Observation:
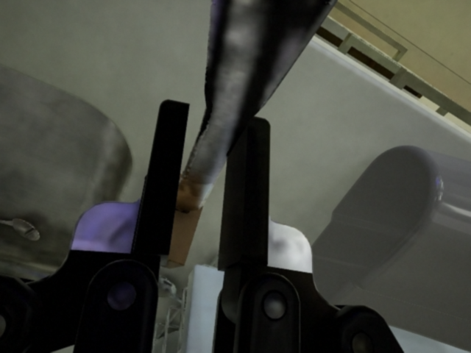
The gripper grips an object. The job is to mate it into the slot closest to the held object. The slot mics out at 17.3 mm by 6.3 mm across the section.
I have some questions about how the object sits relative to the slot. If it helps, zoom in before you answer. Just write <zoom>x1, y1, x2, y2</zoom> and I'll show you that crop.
<zoom>140, 130, 250, 240</zoom>
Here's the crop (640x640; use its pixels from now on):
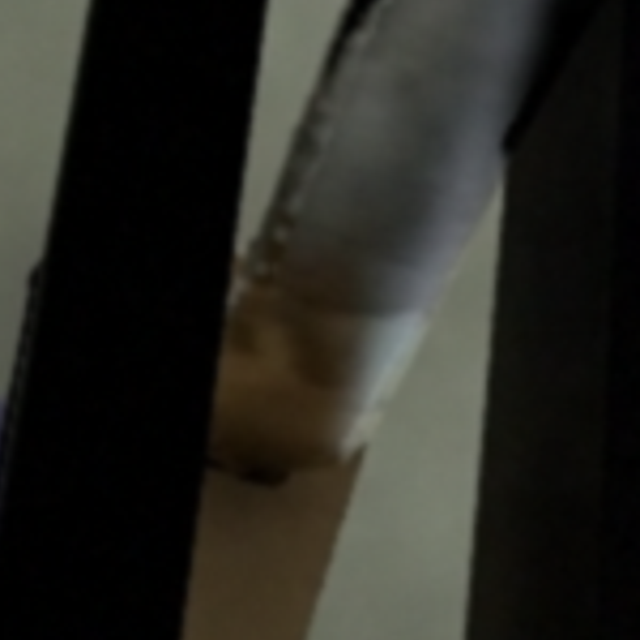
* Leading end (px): (264, 454)
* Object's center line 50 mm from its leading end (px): (327, 309)
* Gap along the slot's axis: 1.1 mm
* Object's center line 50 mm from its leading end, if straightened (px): (451, 305)
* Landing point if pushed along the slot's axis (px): (261, 457)
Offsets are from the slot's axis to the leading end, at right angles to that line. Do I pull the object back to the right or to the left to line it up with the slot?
left
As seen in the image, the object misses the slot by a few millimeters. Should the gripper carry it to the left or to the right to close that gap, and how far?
To the left, 5.1 mm
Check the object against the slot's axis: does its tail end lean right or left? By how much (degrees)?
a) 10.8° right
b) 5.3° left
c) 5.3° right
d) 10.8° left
d
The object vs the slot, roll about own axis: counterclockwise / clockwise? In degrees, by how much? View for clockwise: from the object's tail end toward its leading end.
Counterclockwise, 8.0°
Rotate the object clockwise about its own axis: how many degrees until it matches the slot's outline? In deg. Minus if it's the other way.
8.0
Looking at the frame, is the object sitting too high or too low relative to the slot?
Too low
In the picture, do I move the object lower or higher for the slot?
Move it higher in the picture.
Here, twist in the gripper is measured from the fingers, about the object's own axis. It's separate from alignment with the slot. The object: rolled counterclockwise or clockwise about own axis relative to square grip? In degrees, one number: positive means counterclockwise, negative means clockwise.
-2.1
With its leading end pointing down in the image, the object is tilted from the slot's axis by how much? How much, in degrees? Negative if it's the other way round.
-1.6
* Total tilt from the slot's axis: 10.9°
